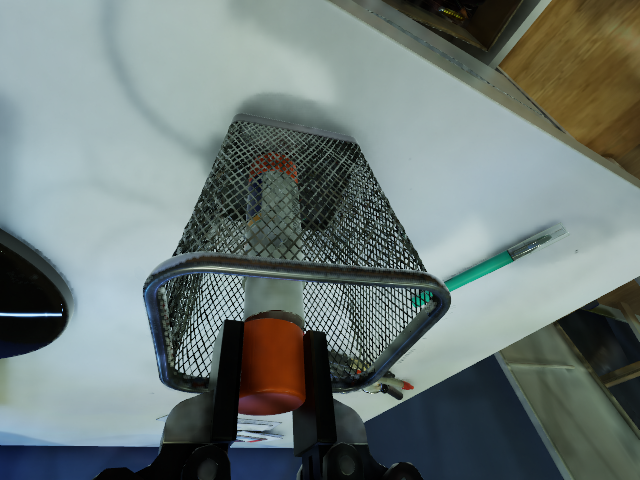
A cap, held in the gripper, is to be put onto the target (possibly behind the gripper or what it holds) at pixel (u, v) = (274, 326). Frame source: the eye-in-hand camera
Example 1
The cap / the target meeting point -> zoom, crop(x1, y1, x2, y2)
crop(140, 280, 320, 460)
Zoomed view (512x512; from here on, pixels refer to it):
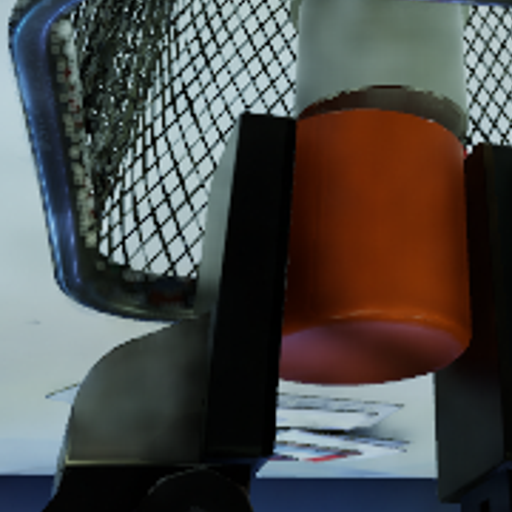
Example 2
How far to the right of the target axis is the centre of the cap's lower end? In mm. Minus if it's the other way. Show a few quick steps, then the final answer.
Leading end at (362,158), target at (381,130)
Gap along the axis ≈ 3.1 mm
Pushed straight on, it lands at (362,138)
Its miss has a component of 18.6 px left
Scale that way ≈ 7.36 px/mm
Offset = 18.6 / 7.36 = 2.5 mm
Answer: -2.5
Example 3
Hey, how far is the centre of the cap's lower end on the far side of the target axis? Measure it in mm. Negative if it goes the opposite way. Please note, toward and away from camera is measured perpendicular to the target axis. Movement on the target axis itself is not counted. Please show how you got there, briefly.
Leading end at (362,158), target at (381,130)
Gap along the axis ≈ 3.1 mm
Pushed straight on, it lands at (362,138)
Its miss has a component of 6.8 px to the far side
Scale that way ≈ 3.53 px/mm
Offset = 6.8 / 3.53 = 1.9 mm
Answer: 1.9
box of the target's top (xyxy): [293, 86, 469, 170]
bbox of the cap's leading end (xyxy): [258, 107, 463, 202]
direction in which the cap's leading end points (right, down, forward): [-0.08, -0.74, 0.66]
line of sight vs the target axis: 62°
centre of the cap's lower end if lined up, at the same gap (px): (381,151)
